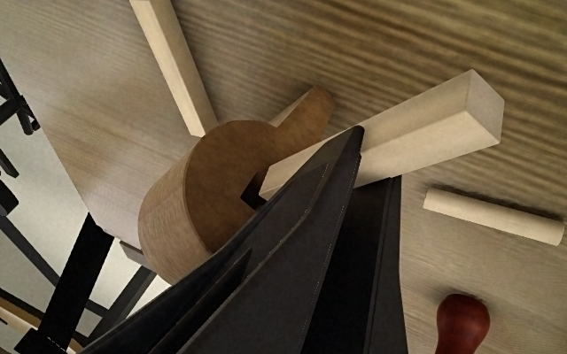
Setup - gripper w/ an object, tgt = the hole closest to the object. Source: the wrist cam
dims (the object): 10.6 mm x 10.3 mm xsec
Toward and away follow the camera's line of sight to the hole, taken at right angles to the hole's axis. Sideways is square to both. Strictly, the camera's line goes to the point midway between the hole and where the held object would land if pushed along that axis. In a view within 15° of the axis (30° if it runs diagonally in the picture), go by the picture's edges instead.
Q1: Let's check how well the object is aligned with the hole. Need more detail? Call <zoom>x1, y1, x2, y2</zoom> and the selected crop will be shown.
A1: <zoom>210, 140, 310, 240</zoom>
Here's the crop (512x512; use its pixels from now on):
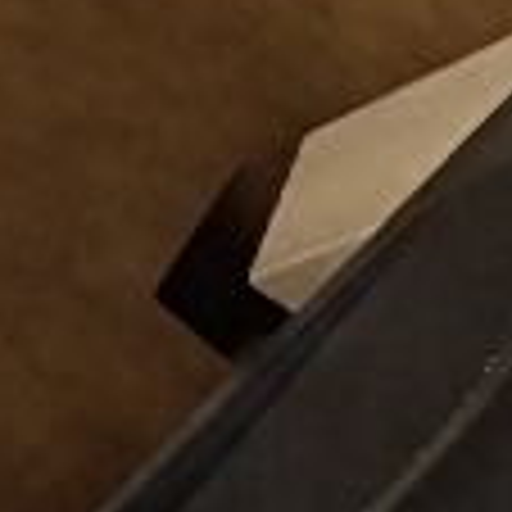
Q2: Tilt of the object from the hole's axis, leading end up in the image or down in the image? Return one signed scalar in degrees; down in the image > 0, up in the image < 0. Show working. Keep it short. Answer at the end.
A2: Leading end at (343, 250)
10 mm back along its center line: (444, 210)
If it were straight, that would be at (436, 200)
The difference has a component of 12.5 px down in the image
At about 18.3 px/mm, that's 12.5 / 18.3 = 0.7 mm
Its rear end leans asin(0.7 / 10) = 4° that way, so its leading end points up in the image
Final answer: -4
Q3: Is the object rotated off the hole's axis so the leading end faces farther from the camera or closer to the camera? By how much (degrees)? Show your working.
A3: If it were straight, the object would be seen about 35° from end-on
It's seen about 36° from end-on
Its rear end leans 36 - 35 = 1° farther from the camera, so its leading end points closer to the camera
Final answer: 1 deg closer
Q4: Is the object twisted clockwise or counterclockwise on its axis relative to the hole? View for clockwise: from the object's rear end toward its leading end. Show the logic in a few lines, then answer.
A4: Across its leading end, its midline runs from (274, 205) to (411, 294)
Matched to the hole, that would run from (281, 193) to (405, 307)
So it's rolled about 11° counterclockwise
Final answer: counterclockwise
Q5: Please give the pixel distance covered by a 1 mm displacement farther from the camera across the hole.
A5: 13.8
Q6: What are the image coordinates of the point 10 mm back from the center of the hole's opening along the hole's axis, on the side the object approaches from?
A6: (355, 237)
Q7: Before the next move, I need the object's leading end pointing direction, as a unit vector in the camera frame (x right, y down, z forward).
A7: [-0.56, 0.24, 0.79]
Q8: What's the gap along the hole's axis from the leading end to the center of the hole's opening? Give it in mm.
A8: 7.6 mm
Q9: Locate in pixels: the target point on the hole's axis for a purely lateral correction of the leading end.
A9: (334, 249)
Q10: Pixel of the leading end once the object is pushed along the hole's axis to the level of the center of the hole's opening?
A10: (280, 285)
